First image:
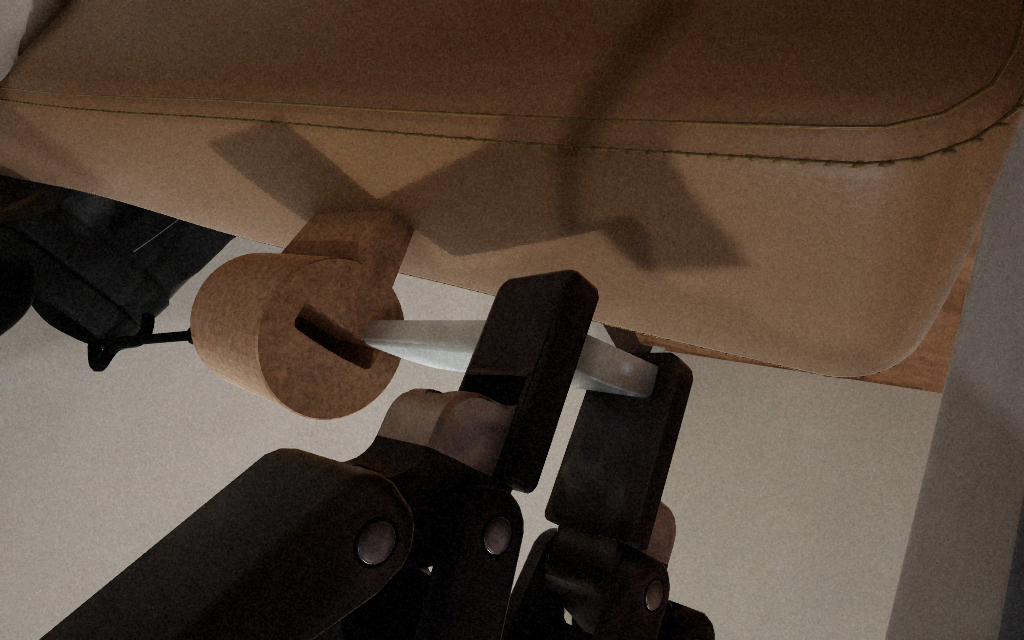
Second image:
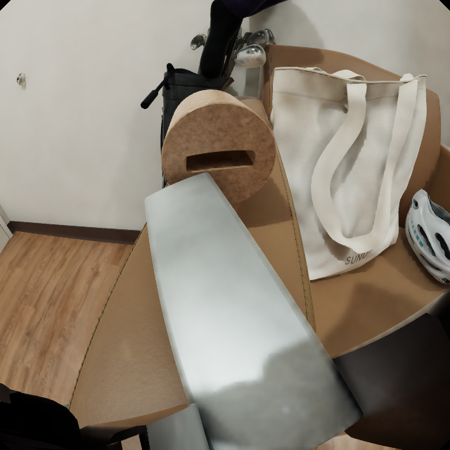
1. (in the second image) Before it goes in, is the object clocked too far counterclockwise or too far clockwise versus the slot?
counterclockwise
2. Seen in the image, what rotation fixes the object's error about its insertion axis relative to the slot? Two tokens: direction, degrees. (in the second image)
clockwise 10
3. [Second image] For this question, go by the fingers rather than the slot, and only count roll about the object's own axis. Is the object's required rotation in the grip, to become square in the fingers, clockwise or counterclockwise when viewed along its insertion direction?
Clockwise
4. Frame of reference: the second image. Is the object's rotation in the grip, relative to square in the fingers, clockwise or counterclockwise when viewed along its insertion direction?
Counterclockwise
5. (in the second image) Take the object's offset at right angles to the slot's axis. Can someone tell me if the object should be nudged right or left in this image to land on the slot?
It should be nudged right.
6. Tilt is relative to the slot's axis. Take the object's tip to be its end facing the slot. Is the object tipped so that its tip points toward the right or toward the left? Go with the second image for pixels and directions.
Its tip points toward the left.
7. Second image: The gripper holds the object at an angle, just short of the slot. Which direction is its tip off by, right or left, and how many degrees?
Left, 13 degrees
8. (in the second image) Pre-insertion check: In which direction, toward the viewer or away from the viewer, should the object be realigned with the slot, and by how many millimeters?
Toward the viewer, 9 mm
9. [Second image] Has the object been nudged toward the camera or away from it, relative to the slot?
Away from it
